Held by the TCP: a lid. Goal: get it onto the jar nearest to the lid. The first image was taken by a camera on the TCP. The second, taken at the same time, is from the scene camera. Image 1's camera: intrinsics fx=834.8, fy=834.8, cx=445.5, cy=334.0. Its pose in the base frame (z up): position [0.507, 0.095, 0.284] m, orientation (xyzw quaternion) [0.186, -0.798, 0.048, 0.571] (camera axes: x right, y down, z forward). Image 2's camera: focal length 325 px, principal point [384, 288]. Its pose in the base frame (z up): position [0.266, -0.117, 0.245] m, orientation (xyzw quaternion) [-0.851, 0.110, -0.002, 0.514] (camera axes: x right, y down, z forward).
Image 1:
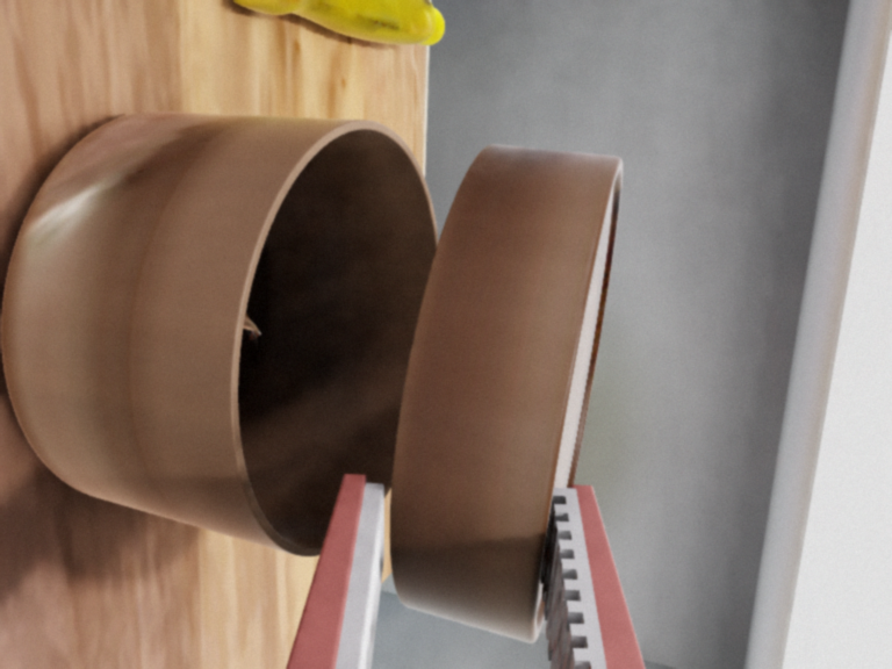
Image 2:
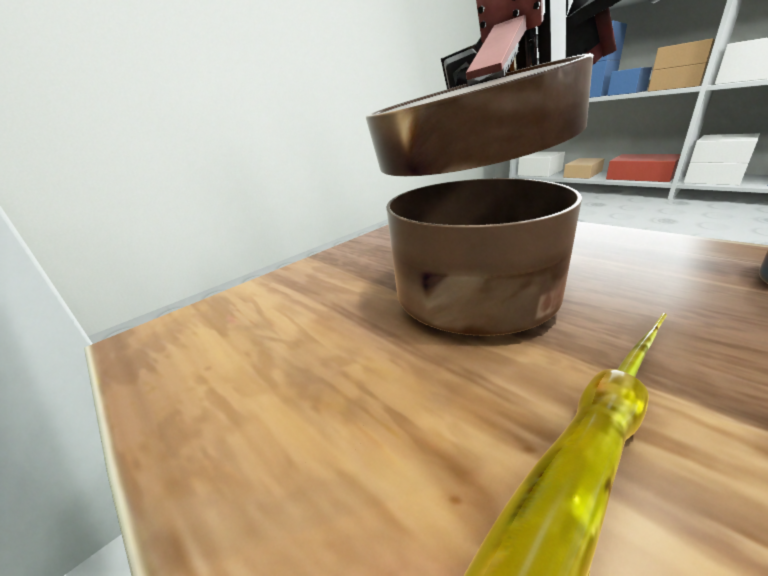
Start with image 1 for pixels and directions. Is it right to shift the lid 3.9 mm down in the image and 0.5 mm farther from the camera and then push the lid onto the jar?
No. That move goes the wrong way. Tilt the lid's back end 8° closer to the camera, pivoting on its leading end. Move the lid 3.9 mm up in the image and 0.5 mm farther from the camera. Then slide it straight on.
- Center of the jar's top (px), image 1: [361, 341]
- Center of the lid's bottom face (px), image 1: [463, 375]
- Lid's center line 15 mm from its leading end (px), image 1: [531, 387]
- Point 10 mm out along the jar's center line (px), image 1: [401, 347]
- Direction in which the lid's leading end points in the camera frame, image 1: [-0.96, -0.17, 0.21]
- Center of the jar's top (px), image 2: [476, 197]
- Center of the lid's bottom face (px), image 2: [473, 144]
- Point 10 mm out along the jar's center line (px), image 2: [477, 177]
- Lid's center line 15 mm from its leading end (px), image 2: [470, 112]
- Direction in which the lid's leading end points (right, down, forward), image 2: [0.24, 0.83, 0.49]
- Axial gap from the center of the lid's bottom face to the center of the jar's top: 25.4 mm
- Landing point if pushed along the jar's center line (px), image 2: [472, 195]
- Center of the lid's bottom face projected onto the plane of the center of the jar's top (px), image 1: [357, 357]

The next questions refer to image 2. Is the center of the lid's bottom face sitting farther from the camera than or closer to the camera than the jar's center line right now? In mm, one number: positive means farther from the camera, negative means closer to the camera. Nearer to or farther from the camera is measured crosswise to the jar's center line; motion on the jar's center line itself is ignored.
3.3

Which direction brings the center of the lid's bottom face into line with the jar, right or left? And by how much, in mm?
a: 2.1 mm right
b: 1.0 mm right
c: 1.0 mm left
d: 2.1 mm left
a
